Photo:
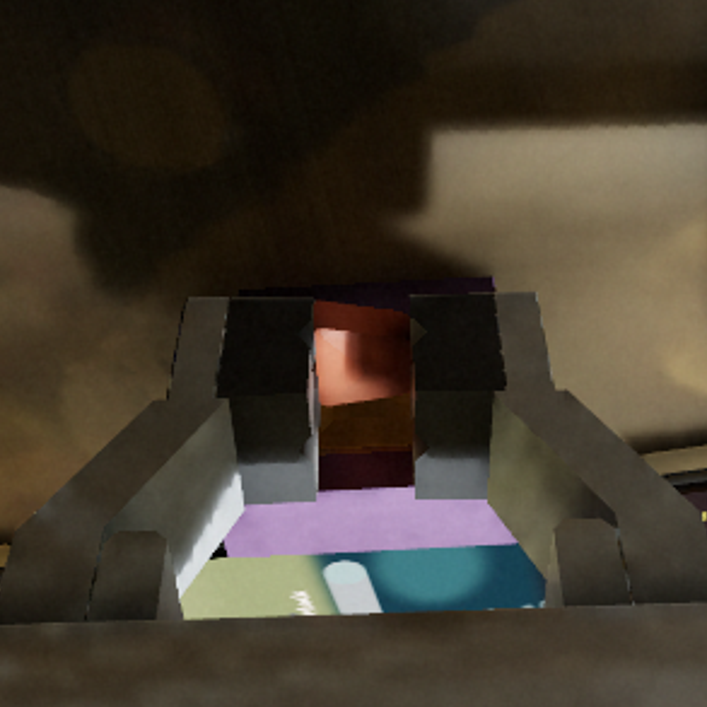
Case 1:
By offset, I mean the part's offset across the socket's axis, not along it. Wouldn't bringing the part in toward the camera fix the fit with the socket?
Yes
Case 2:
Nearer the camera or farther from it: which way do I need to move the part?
Nearer the camera.
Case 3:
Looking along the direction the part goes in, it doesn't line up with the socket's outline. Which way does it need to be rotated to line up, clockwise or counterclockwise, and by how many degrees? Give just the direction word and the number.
clockwise 7
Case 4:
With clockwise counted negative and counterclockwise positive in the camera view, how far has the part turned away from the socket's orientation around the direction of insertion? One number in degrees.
+7°
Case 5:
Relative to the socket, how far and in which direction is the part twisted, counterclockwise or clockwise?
It's twisted 7° counterclockwise.
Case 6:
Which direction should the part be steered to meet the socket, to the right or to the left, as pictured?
It should be steered to the right.
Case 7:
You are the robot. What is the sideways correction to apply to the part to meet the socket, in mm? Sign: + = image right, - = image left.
+1.8 mm
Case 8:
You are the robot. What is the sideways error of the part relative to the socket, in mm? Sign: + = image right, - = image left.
-1.8 mm
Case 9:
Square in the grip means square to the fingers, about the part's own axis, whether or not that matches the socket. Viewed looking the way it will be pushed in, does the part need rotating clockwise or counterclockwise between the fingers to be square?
clockwise
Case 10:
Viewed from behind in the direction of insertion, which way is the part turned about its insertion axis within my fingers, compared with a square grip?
Anticlockwise
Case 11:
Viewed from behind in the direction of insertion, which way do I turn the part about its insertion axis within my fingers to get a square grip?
Clockwise
